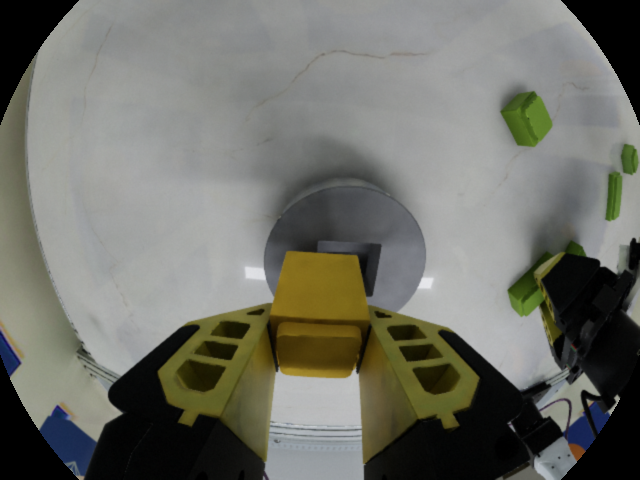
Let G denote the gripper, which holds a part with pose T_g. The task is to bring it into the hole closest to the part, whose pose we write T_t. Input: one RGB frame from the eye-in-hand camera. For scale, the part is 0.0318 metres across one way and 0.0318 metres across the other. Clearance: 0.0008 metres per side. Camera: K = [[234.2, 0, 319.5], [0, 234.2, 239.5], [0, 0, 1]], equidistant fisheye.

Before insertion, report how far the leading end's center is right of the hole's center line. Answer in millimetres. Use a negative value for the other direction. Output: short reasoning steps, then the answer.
Leading end at [320, 281], hole at [347, 270]
Gap along the axis ≈ 15.3 mm
Pushed straight in, it lands at [320, 266]
Its miss has a component of 26.4 px left
Scale that way ≈ 1.87 px/mm
Offset = 26.4 / 1.87 = 14.1 mm
=> -14.1

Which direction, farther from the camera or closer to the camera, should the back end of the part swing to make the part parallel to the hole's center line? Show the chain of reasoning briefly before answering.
Leading end at [320, 281]
30 mm back along its center line: [318, 330]
If it were straight, that would be at [318, 323]
The difference has a component of 7.0 px farther from the camera
At about 1.95 px/mm, that's 7.0 / 1.95 = 3.6 mm
Its back end leans asin(3.6 / 30) = 7° that way, so its leading end points closer to the camera
=> Closer

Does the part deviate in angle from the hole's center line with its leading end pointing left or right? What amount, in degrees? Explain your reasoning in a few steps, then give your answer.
Leading end at [320, 281]
30 mm back along its center line: [318, 330]
If it were straight, that would be at [318, 323]
The difference has a component of 1.7 px left
At about 2.7 px/mm, that's 1.7 / 2.7 = 0.6 mm
Its back end leans asin(0.6 / 30) = 1° that way, so its leading end points right
=> 1° right

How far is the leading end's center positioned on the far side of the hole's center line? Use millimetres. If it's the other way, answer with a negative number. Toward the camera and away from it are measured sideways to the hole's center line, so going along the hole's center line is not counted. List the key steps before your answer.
Leading end at [320, 281], hole at [347, 270]
Gap along the axis ≈ 15.3 mm
Pushed straight in, it lands at [320, 266]
Its miss has a component of 7.0 px closer to the camera
Scale that way ≈ 1.64 px/mm
Offset = 7.0 / 1.64 = 4.3 mm
=> -4.3
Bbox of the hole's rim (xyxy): [314, 240, 382, 296]
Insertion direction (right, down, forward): [0.01, -0.37, 0.93]
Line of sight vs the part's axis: 39°
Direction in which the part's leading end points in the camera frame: [0.02, -0.48, 0.88]
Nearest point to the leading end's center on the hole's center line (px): [350, 286]
